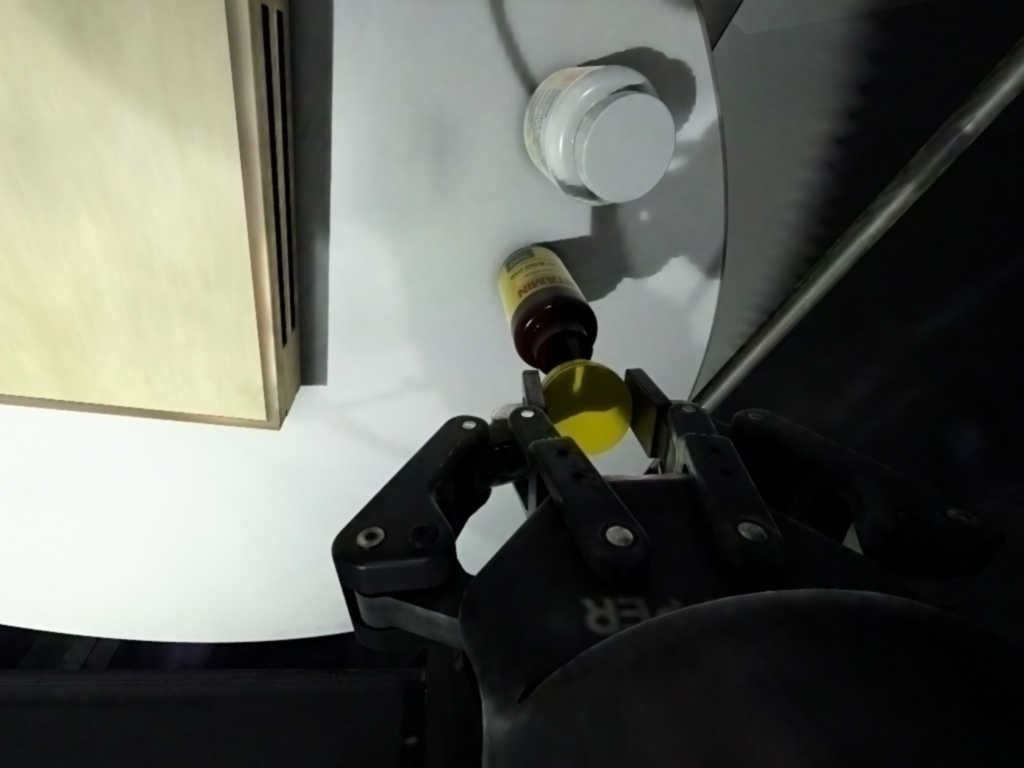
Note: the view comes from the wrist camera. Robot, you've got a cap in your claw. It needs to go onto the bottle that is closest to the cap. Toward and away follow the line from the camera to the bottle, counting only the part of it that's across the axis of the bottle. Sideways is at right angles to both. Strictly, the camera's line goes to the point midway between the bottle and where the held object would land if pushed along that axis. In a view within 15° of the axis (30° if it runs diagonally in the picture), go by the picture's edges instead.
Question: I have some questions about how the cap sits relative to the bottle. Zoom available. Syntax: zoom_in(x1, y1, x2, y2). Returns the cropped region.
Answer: zoom_in(470, 250, 680, 460)
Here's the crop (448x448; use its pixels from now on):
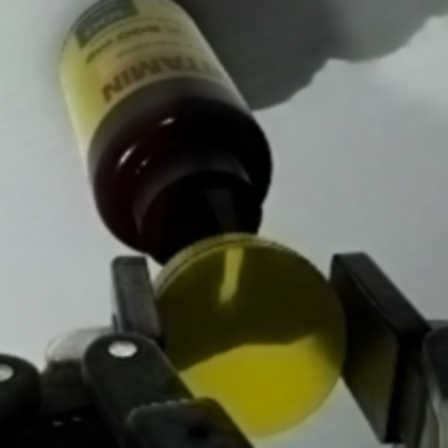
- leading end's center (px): [234, 327]
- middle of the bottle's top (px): [202, 224]
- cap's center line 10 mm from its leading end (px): [243, 339]
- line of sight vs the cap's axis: 17°
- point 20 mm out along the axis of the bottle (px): [222, 270]
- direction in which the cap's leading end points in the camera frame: [-0.02, -0.19, 0.98]
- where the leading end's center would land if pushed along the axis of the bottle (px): [182, 205]

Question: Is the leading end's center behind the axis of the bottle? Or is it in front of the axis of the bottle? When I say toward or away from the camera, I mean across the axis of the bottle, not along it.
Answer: in front

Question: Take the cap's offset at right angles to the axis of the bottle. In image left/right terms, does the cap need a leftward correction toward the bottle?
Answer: No

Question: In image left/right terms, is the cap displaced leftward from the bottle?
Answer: Yes

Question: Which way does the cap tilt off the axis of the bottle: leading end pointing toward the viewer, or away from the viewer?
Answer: away
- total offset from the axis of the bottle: 8.4 mm
